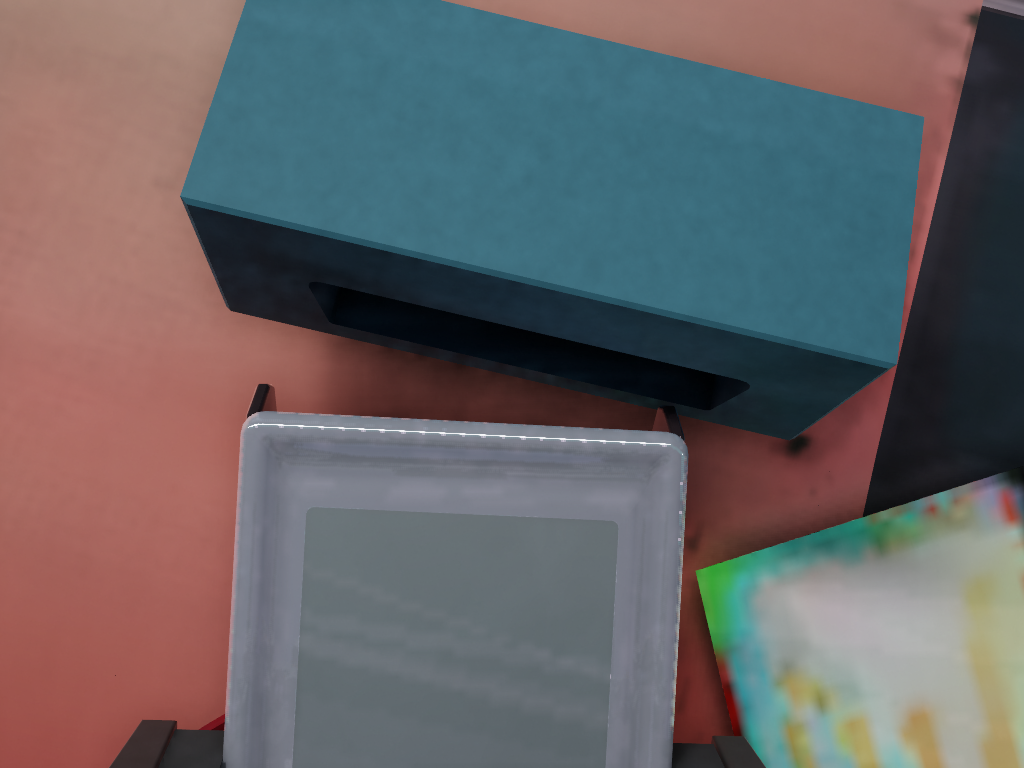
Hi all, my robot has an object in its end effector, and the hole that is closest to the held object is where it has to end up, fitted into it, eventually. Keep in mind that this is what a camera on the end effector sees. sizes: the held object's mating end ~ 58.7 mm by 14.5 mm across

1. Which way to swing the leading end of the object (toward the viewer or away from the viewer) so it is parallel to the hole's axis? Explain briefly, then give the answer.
If it were straight, the object would be seen about 73° from end-on
It's seen about 91° from end-on
Its back end leans 91 - 73 = 18° away from the viewer, so its leading end points toward the viewer
So: away
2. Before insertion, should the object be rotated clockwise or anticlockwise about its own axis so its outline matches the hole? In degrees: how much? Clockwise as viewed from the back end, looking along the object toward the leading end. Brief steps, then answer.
Across its leading end, its midline runs from [259, 383] to [673, 405]
Matched to the hole, that would run from [260, 383] to [673, 405]
So it's rolled about 1° clockwise
So: anticlockwise, 1 deg
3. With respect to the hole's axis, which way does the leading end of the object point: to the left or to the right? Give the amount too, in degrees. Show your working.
Leading end at [469, 394]
30 mm back along its center line: [457, 615]
If it were straight, that would be at [417, 614]
The difference has a component of 38.3 px to the right
At about 7.61 px/mm, that's 38.3 / 7.61 = 5.0 mm
Its back end leans asin(5.0 / 30) = 10° that way, so its leading end points to the left
So: left, 10 deg
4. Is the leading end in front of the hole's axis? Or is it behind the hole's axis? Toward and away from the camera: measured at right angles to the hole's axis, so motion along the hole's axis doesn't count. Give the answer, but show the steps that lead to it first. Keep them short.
Leading end at [469, 394], hole at [525, 350]
Gap along the axis ≈ 7.5 mm
Pushed straight in, it lands at [481, 344]
Its miss has a component of 4.0 px away from the viewer
Scale that way ≈ 2.42 px/mm
Offset = 4.0 / 2.42 = 1.7 mm
So: behind
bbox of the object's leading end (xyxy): [257, 383, 677, 406]
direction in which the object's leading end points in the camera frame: [0.05, -1.00, 0.00]
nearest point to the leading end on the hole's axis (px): [514, 401]
